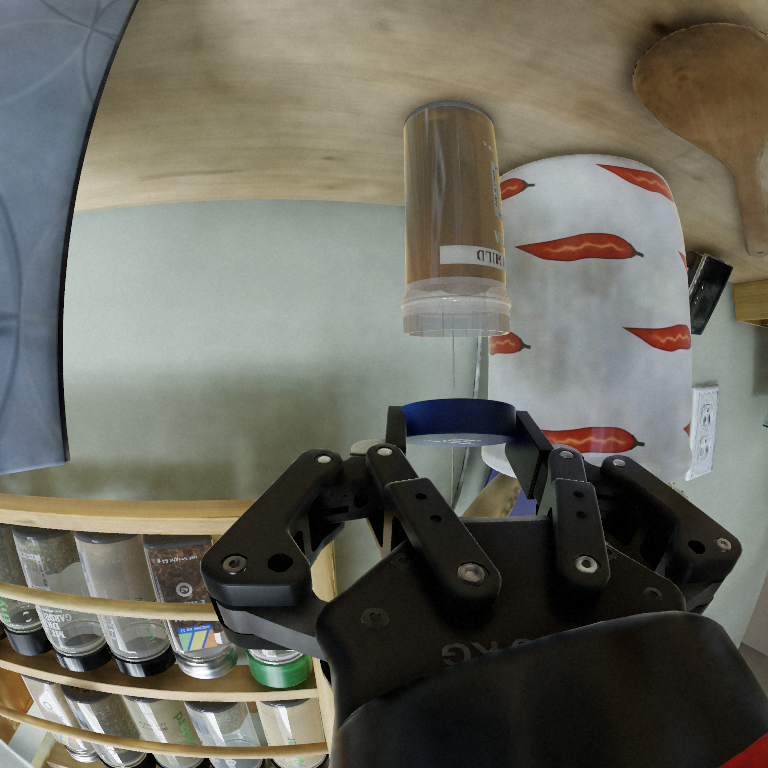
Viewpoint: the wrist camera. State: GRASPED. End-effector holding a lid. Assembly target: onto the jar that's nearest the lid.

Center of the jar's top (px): (456,334)
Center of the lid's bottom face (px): (457,411)
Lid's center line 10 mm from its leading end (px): (457,434)
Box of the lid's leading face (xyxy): [398, 398, 515, 420]
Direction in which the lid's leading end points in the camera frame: [0.03, -0.97, 0.26]
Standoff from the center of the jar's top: 32.6 mm
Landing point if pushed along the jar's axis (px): (456,334)
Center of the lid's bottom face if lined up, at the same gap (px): (456,411)
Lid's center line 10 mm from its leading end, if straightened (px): (456,434)

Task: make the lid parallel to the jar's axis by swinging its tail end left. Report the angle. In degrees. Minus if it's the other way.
1

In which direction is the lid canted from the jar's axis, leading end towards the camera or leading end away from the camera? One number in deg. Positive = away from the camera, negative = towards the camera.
18

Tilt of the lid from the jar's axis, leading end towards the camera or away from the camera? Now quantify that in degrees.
18° away

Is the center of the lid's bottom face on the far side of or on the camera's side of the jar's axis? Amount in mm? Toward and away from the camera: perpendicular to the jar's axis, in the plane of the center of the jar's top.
Can't tell exactly from this view: probably between 7.0 mm to the camera's side and 17.0 mm to the far side. I'd look again from closer, or from another side.
